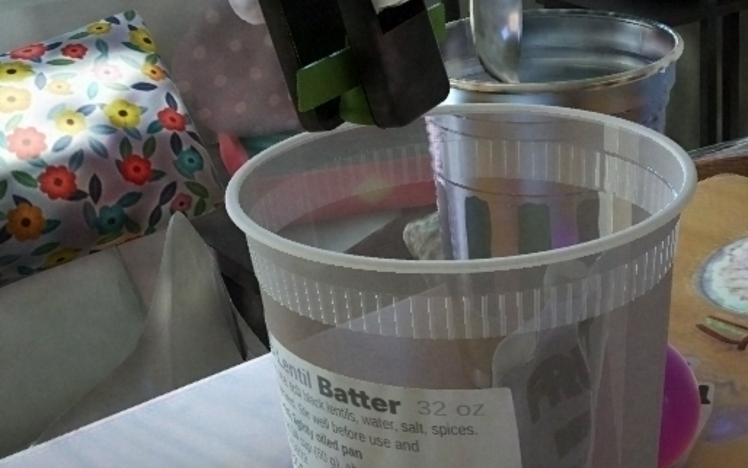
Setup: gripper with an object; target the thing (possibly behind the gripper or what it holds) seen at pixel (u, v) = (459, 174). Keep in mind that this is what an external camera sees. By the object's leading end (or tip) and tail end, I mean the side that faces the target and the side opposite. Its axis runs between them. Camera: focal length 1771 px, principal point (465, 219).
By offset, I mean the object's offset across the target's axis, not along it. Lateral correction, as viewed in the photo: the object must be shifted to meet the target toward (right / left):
Right
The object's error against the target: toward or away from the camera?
Toward
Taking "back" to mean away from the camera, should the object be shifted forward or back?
back
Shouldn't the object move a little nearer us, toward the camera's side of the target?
No
